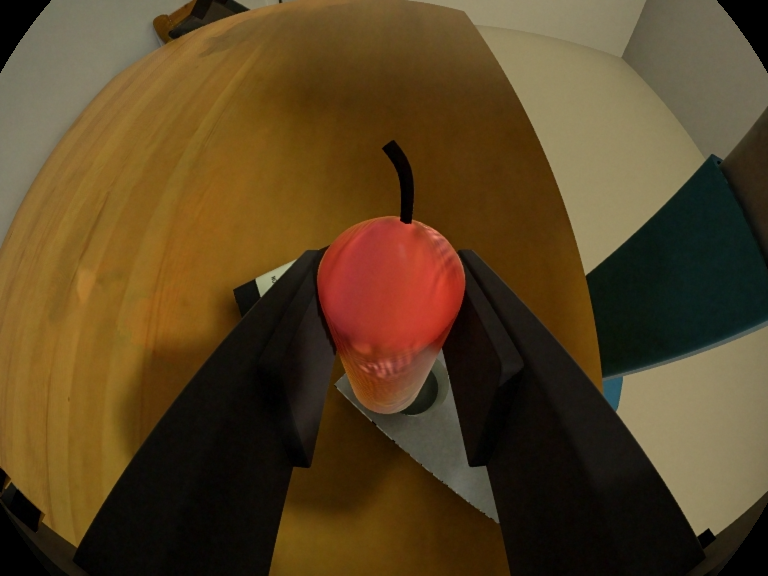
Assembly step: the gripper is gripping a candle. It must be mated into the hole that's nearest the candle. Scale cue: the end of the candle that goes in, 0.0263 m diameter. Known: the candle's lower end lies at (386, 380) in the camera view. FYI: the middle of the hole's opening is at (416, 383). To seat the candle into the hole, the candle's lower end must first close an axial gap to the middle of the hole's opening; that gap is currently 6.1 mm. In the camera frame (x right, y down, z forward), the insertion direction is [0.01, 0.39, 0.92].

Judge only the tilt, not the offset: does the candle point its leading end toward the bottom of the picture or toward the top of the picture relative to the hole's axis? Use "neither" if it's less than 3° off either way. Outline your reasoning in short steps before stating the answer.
Leading end at (386, 380)
50 mm back along its center line: (387, 324)
If it were straight, that would be at (385, 360)
The difference has a component of 36.9 px toward the top of the picture
At about 4.31 px/mm, that's 36.9 / 4.31 = 8.6 mm
Its back end leans asin(8.6 / 50) = 10° that way, so its leading end points toward the bottom of the picture
So: Down
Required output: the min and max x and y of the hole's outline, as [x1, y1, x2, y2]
[382, 350, 448, 416]
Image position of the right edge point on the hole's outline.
(449, 382)
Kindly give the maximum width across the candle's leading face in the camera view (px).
68
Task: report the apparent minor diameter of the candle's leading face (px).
64
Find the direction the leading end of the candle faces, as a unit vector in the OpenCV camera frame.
[0.00, 0.54, 0.84]
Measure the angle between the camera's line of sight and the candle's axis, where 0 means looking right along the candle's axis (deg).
15
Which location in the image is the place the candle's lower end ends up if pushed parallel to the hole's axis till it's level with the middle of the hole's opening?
(386, 382)
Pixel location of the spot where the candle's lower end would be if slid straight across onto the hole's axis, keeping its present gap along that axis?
(417, 382)
